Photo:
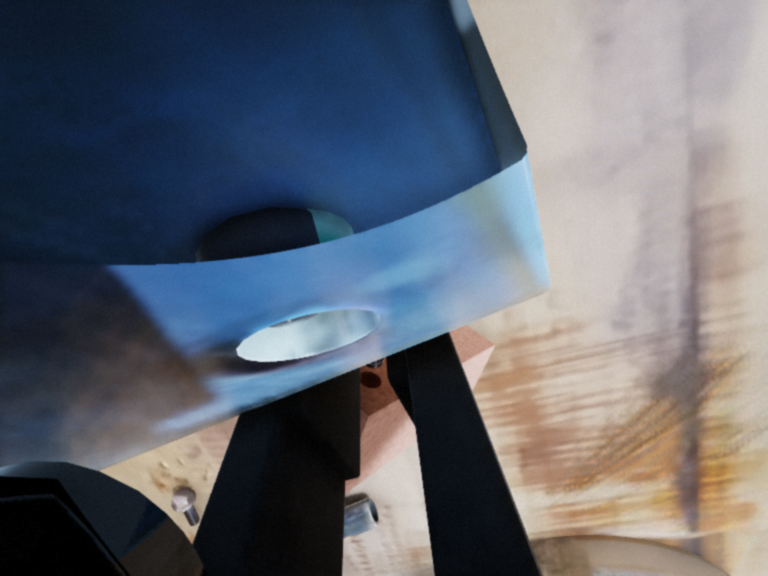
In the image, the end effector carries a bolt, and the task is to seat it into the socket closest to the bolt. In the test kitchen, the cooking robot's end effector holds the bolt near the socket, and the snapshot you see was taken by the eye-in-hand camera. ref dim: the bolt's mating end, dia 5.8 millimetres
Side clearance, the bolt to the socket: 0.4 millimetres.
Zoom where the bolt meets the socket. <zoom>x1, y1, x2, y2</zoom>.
<zoom>330, 320, 430, 420</zoom>
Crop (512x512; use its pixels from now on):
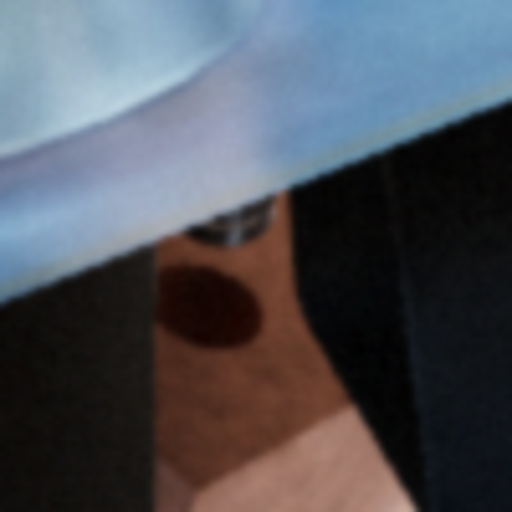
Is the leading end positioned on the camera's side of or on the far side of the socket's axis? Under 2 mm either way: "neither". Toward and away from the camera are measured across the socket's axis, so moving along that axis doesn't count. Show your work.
Leading end at (220, 221), socket at (204, 305)
Gap along the axis ≈ 2.3 mm
Pushed straight in, it lands at (209, 254)
Its miss has a component of 50.0 px away from the camera
Scale that way ≈ 11.81 px/mm
Offset = 50.0 / 11.81 = 4.2 mm
Final answer: Far side
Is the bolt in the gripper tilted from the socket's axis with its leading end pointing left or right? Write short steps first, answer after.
Leading end at (220, 221)
10 mm back along its center line: (233, 71)
If it were straight, that would be at (273, 70)
The difference has a component of 37.8 px left
At about 19.47 px/mm, that's 37.8 / 19.47 = 1.9 mm
Its rear end leans asin(1.9 / 10) = 11° that way, so its leading end points right
Final answer: Right
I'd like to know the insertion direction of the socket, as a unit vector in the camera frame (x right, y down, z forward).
[-0.28, 0.86, 0.42]
